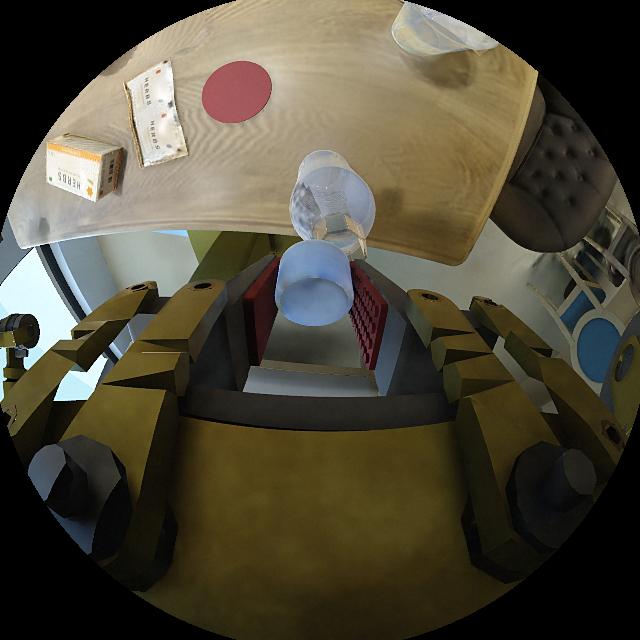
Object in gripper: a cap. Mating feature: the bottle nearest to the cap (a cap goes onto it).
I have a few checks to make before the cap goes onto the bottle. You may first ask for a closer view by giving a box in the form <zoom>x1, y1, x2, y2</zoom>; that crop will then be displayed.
<zoom>220, 190, 410, 380</zoom>
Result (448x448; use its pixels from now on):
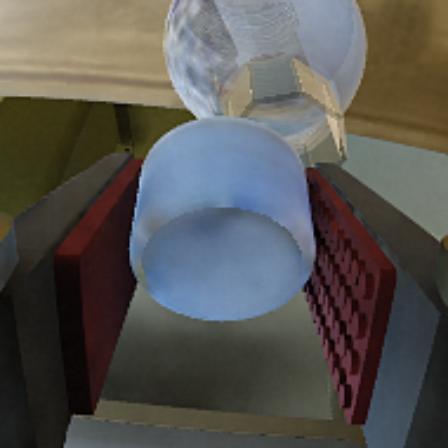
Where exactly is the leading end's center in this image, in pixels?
[222, 184]
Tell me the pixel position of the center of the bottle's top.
[287, 148]
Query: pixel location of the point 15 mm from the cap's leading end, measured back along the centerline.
[222, 237]
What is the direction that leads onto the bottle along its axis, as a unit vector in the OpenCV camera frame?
[-0.02, -0.74, 0.67]
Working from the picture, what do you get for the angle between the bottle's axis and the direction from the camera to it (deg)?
31
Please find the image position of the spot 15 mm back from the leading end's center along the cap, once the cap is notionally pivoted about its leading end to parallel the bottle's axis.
[223, 233]
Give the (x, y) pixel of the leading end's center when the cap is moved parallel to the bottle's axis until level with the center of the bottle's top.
[222, 156]
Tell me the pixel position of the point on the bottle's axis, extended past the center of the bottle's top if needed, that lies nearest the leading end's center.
[292, 175]
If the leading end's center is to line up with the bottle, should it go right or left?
right
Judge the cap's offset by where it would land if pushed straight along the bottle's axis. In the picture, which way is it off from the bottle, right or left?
left
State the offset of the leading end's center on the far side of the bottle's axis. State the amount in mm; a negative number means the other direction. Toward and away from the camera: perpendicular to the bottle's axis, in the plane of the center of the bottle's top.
1
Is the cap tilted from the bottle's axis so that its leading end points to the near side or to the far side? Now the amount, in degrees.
3° to the near side
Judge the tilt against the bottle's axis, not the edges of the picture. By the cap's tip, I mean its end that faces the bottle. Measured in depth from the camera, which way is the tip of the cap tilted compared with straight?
Toward the camera
